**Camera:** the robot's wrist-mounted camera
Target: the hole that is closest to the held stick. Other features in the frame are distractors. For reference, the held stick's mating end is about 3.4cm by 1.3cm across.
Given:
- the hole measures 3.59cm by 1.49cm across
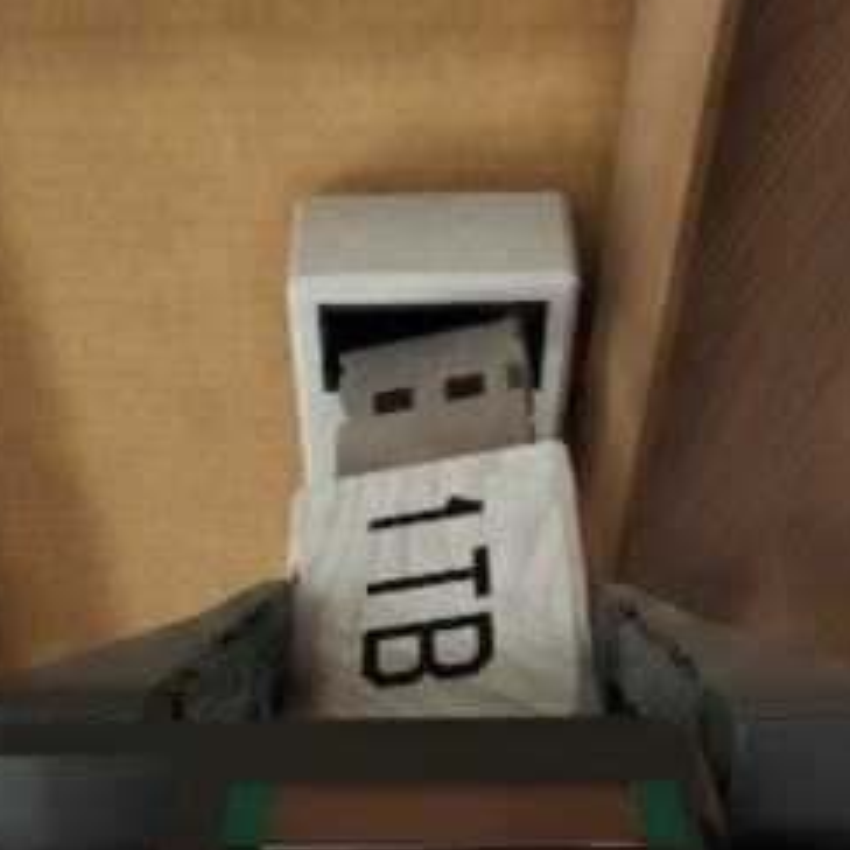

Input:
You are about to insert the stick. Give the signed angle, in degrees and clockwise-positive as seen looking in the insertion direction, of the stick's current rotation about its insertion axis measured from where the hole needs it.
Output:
-14°

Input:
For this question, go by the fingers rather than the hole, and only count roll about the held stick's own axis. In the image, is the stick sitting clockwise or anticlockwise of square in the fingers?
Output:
anticlockwise

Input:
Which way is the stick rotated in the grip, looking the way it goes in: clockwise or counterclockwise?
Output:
counterclockwise
